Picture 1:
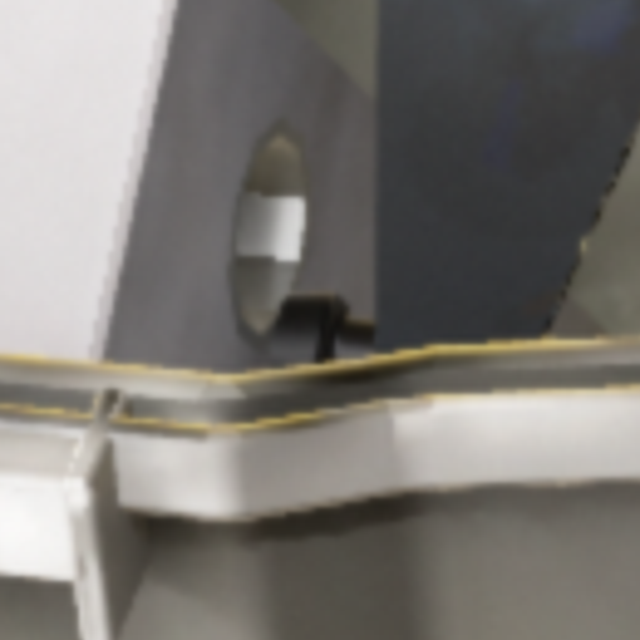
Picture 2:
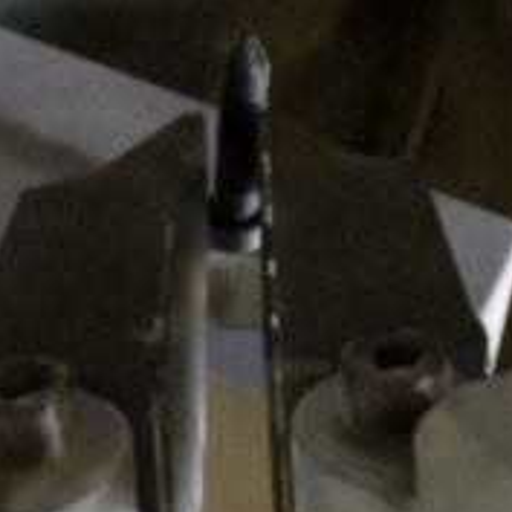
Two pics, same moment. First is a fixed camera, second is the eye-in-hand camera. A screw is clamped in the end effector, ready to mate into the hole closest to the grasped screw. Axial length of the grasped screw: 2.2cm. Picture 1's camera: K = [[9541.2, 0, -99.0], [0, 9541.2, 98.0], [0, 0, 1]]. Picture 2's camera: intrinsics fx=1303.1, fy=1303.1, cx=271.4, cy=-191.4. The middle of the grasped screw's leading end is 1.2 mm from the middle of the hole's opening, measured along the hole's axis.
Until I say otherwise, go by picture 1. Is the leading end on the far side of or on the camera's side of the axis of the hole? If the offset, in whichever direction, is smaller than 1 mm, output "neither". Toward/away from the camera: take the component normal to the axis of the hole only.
far side

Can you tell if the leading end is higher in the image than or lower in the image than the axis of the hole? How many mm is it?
lower, 6 mm

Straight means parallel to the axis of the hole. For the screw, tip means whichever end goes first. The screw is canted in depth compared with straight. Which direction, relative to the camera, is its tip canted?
Toward the camera

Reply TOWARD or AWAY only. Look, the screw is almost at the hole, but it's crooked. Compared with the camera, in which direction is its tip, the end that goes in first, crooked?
TOWARD
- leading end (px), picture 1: [285, 351]
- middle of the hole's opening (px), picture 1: [270, 234]
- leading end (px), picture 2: [233, 233]
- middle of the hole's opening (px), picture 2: [233, 285]
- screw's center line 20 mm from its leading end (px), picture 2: [245, 53]
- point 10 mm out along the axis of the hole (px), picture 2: [250, 194]
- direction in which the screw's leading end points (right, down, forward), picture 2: [-0.07, 0.96, 0.28]
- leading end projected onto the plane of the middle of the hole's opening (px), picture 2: [231, 243]
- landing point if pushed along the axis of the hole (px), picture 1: [265, 349]
